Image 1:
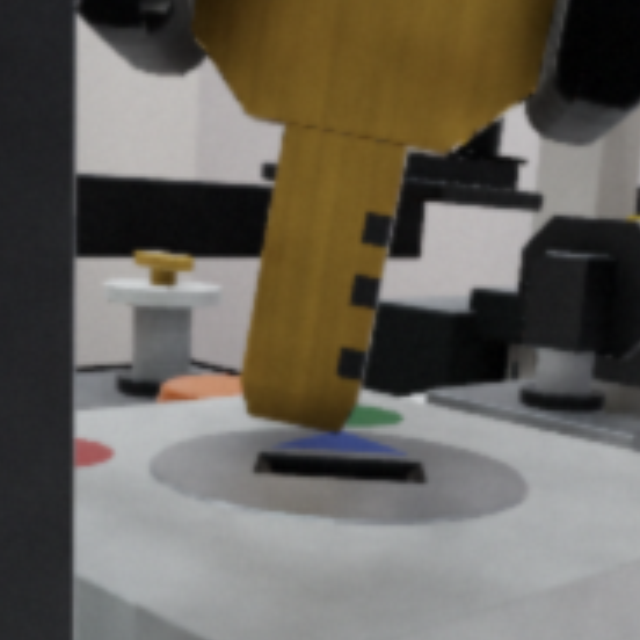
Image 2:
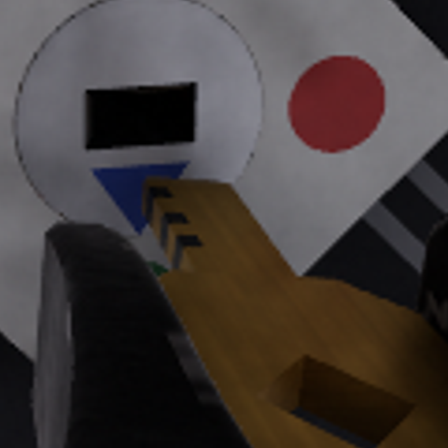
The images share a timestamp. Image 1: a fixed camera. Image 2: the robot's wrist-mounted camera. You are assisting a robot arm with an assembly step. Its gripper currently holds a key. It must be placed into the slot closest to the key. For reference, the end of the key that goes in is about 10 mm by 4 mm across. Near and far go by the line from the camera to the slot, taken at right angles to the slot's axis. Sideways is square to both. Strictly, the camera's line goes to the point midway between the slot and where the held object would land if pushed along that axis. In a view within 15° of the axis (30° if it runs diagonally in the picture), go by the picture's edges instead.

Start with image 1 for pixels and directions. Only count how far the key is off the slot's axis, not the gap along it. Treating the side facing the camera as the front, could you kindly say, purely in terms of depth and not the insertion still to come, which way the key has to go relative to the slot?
Toward the front
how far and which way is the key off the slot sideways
4.0 mm left
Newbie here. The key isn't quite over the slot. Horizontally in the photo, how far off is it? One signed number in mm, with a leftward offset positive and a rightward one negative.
+4.0 mm
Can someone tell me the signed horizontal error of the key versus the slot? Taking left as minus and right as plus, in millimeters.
-4.0 mm
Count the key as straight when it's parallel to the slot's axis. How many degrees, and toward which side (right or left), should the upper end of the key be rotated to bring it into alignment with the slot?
7° to the left
